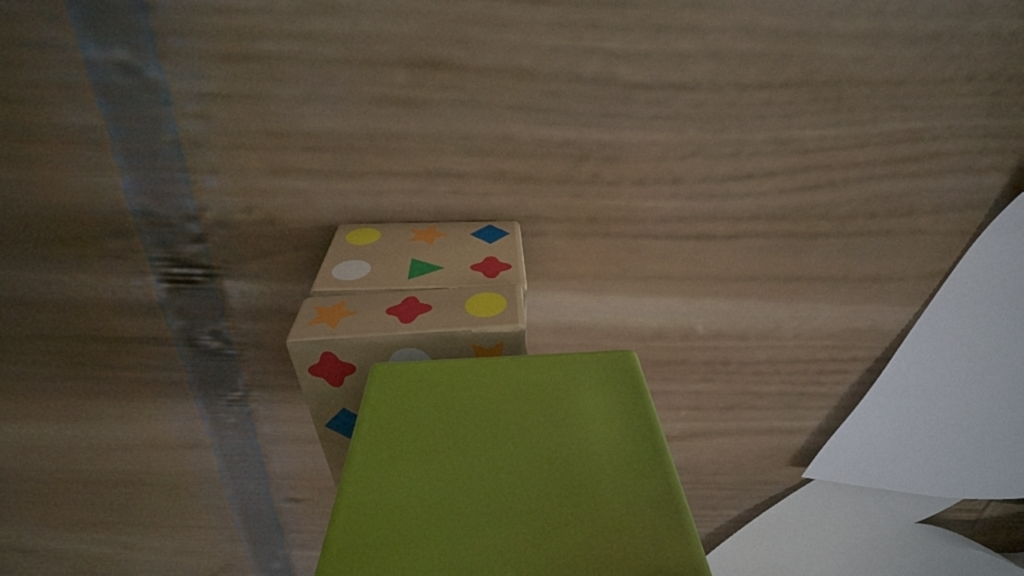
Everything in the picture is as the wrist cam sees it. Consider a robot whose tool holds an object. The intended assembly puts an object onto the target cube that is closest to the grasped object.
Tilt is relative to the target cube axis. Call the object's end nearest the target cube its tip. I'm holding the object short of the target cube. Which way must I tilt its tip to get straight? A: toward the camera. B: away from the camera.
A
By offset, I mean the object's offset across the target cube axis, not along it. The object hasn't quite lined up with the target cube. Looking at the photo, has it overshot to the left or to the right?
It has overshot to the right.
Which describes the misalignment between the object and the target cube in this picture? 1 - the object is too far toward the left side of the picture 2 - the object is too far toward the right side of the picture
2
